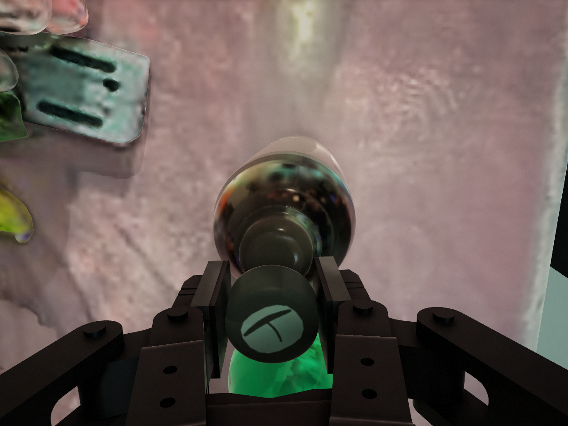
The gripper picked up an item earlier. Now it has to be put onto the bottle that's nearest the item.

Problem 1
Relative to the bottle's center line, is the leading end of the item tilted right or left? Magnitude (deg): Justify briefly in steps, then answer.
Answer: Leading end at (272, 300)
10 mm back along its center line: (272, 318)
If it were straight, that would be at (270, 314)
The difference has a component of 3.1 px right
At about 3.17 px/mm, that's 3.1 / 3.17 = 1.0 mm
Its rear end leans asin(1.0 / 10) = 6° that way, so its leading end points left
Answer: left, 6 deg

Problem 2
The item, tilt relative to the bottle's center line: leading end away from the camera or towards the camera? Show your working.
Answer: If it were straight, the item would be seen about 26° from end-on
It's seen about 34° from end-on
Its rear end leans 34 - 26 = 8° away from the camera, so its leading end points towards the camera
Answer: towards

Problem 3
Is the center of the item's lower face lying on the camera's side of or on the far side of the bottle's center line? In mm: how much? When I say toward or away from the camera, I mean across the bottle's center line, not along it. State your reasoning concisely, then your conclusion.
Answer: Leading end at (272, 300), bottle at (274, 260)
Gap along the axis ≈ 5.0 mm
Pushed straight on, it lands at (273, 294)
Its miss has a component of 33.2 px away from the camera
Scale that way ≈ 2.71 px/mm
Offset = 33.2 / 2.71 = 12.3 mm
Answer: far side, 12.3 mm
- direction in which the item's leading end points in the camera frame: [-0.03, -0.39, 0.92]
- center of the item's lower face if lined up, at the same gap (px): (273, 266)
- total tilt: 10 deg
